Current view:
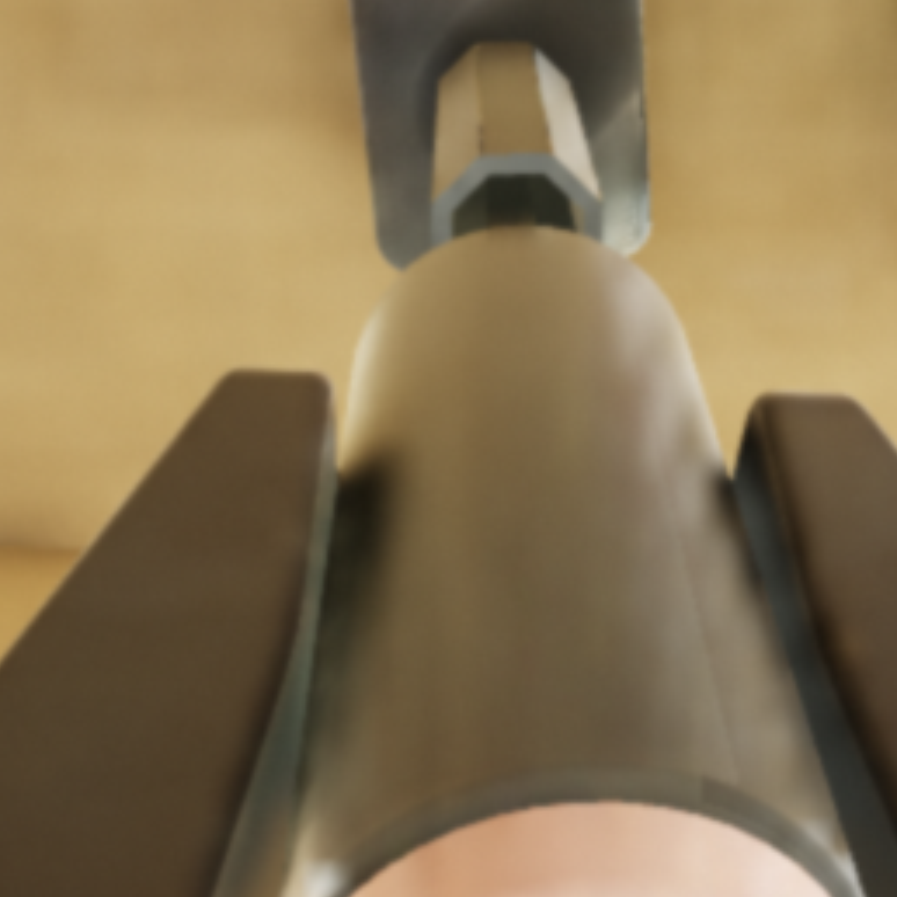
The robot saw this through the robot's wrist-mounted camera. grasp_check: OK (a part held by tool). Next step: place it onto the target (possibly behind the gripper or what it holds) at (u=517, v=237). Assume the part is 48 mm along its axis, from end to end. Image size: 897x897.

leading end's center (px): (523, 387)
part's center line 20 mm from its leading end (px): (541, 588)
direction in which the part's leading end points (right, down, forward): [-0.11, -0.39, 0.91]
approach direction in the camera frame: [-0.11, -0.39, 0.91]
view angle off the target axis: 17.9°
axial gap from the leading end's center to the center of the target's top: 34 mm
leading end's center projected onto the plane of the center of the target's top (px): (506, 195)

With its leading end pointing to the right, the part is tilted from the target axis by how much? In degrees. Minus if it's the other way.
0.0

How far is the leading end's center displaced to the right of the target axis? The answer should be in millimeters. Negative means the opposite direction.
0

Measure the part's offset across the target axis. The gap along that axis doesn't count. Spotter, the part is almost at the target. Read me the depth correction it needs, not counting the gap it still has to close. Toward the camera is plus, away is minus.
-3 mm

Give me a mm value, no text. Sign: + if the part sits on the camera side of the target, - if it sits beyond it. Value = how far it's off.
3
